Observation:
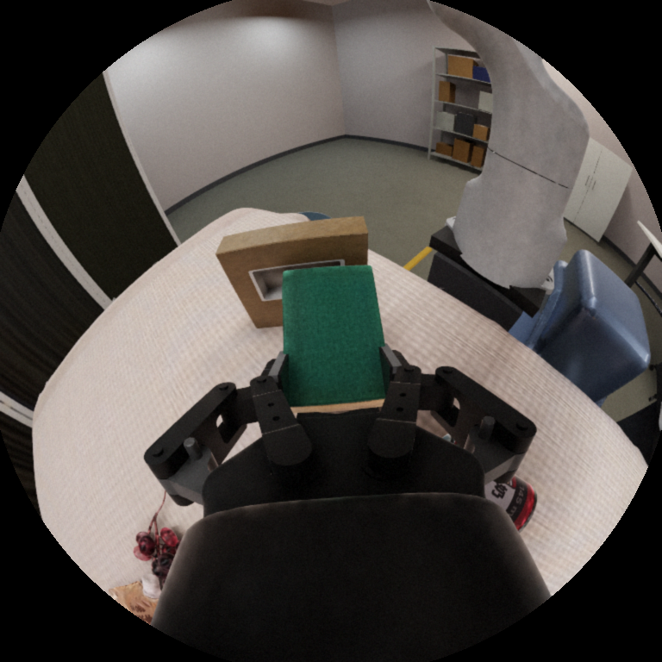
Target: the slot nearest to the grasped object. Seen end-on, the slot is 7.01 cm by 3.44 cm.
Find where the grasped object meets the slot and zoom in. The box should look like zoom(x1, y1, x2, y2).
zoom(160, 180, 430, 450)
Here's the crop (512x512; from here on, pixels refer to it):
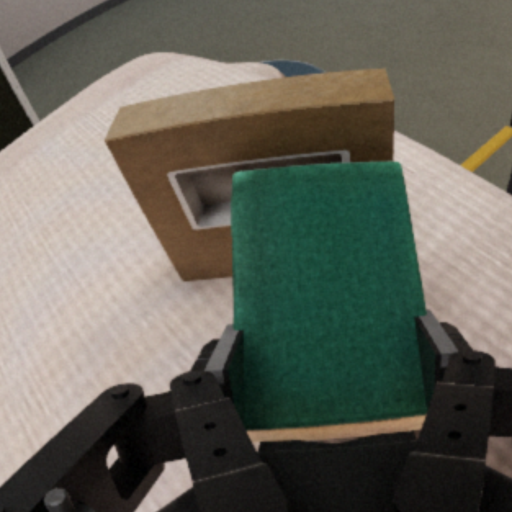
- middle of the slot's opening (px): (263, 192)
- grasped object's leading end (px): (317, 185)
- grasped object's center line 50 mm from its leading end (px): (326, 297)
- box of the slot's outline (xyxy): [173, 153, 346, 227]
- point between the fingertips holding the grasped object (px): (330, 347)
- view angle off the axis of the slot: 44°
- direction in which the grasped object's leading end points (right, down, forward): [-0.07, -0.91, 0.41]
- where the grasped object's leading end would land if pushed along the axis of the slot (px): (317, 180)
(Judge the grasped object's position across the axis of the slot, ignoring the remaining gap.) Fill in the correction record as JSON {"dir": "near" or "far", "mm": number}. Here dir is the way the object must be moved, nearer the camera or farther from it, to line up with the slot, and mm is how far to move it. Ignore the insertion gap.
{"dir": "far", "mm": 7.6}
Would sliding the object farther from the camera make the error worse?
No
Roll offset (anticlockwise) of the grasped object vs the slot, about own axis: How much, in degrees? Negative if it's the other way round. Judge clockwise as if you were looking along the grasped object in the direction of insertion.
-3
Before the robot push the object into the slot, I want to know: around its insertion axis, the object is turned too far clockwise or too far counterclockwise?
Too far clockwise
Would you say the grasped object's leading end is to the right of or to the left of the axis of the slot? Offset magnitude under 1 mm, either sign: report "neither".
right
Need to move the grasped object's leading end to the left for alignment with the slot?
yes
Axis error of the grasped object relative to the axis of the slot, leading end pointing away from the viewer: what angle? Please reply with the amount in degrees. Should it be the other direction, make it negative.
-9
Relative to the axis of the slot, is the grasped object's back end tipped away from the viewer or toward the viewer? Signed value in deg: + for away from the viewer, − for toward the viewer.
9
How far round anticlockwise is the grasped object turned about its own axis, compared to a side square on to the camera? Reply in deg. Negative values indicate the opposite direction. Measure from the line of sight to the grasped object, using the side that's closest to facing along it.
0
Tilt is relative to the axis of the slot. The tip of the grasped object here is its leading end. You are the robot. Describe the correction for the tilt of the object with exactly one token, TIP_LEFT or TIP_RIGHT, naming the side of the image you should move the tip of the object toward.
TIP_RIGHT
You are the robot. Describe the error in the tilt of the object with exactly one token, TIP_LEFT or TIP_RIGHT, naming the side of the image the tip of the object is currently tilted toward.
TIP_LEFT
